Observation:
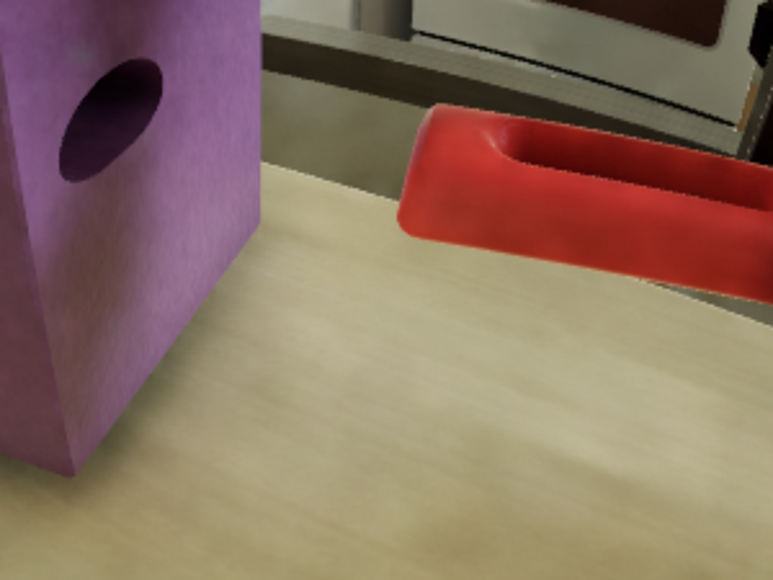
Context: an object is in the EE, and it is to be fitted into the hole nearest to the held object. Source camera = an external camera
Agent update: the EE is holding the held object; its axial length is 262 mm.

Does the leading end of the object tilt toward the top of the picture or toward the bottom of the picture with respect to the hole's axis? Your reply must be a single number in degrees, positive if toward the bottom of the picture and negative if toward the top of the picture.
2

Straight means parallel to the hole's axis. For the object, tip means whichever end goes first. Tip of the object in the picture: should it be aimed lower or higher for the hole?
higher

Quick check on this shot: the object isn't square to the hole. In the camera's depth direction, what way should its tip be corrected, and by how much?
Away from the camera, 3°

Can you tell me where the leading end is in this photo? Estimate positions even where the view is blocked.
(408, 160)

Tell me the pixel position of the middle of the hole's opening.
(115, 113)

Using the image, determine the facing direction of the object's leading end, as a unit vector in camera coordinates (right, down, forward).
[-0.94, -0.18, 0.28]

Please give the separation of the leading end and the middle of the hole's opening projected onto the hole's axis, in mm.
32.3 mm

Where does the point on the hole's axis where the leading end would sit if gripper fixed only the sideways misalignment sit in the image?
(409, 160)

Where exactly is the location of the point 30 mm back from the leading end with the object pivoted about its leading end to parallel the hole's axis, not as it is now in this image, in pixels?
(713, 225)

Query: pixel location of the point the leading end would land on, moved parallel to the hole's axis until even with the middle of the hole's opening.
(111, 112)

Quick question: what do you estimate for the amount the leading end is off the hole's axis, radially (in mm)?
0.9 mm
